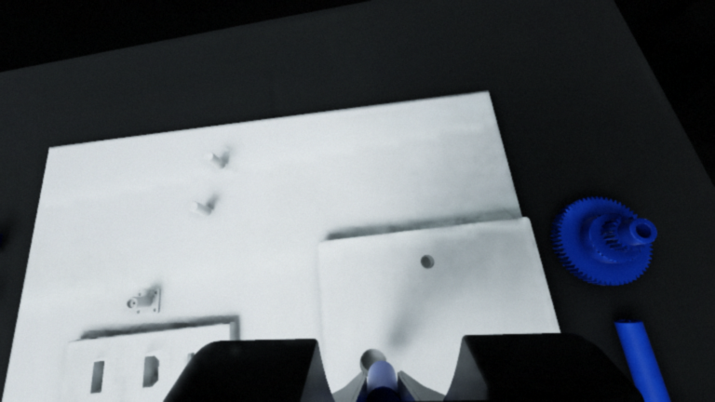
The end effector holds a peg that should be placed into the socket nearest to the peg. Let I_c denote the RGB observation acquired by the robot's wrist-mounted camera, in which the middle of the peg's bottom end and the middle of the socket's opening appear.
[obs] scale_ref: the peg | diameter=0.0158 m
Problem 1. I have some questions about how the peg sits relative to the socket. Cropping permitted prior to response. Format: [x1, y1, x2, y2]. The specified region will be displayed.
[320, 302, 420, 402]
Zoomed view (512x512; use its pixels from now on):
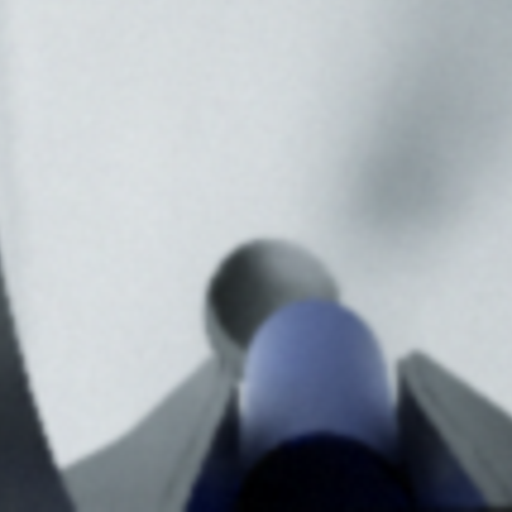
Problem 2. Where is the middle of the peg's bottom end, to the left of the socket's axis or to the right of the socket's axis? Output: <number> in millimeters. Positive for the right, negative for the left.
4.9
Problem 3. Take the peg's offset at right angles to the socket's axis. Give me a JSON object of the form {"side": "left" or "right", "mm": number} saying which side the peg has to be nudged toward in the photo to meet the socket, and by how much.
{"side": "left", "mm": 4.9}
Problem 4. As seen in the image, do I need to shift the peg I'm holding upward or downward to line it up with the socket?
upward
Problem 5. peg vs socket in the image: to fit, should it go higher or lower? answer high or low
high
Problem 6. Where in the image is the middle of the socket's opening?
[273, 313]
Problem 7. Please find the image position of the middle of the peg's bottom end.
[316, 376]
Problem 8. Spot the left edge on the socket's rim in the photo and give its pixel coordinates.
[203, 312]
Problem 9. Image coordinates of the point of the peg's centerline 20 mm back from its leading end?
[320, 432]
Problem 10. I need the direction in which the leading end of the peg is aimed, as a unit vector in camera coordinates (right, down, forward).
[0.06, 0.29, 0.96]
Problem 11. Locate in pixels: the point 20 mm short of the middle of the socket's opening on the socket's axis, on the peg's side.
[272, 361]
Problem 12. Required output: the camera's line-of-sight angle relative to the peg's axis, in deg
14
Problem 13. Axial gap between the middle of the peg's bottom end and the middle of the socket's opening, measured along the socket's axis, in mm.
Can't tell exactly from nearly end-on: roughly 8 to 31 mm. A look from the side would settle it.
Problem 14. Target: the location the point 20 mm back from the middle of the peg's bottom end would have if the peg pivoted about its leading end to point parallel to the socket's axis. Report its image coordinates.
[321, 438]
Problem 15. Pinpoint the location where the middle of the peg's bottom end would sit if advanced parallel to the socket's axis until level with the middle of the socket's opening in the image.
[313, 331]
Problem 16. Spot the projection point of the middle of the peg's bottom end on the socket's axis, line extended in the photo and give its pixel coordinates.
[272, 356]
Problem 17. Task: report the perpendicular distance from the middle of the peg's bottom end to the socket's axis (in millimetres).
5.3
